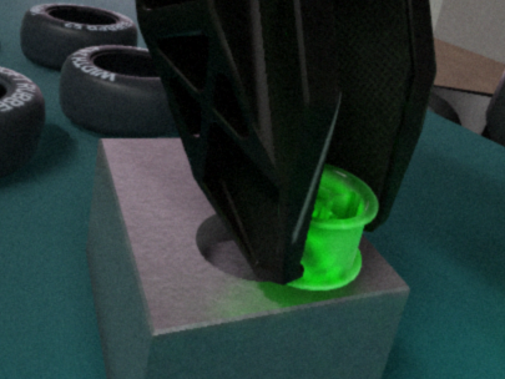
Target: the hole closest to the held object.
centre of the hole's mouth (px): (255, 242)
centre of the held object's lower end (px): (304, 250)
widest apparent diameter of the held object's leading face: 116 px
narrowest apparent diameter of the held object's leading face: 71 px
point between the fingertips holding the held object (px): (320, 253)
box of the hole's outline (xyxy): [196, 209, 312, 281]
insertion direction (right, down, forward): [-0.22, 0.93, 0.29]
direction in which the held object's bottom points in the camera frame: [-0.22, 0.92, 0.32]
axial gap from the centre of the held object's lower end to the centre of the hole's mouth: 3.4 mm
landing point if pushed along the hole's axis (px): (300, 266)
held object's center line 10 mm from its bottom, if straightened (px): (317, 200)
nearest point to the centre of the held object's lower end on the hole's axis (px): (258, 226)
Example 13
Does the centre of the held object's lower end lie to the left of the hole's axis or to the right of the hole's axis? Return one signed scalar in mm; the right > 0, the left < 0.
8.9
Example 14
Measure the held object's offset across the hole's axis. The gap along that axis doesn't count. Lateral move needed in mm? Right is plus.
-8.9 mm
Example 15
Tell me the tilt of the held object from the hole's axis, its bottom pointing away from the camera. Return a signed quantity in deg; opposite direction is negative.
2
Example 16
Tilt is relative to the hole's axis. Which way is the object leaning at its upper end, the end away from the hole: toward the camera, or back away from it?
Toward the camera
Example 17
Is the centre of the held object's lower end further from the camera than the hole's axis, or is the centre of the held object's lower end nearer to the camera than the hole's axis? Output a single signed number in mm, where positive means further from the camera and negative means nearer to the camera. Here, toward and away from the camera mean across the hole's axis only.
-4.0
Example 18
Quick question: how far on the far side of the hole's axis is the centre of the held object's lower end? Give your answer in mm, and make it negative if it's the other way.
-4.0
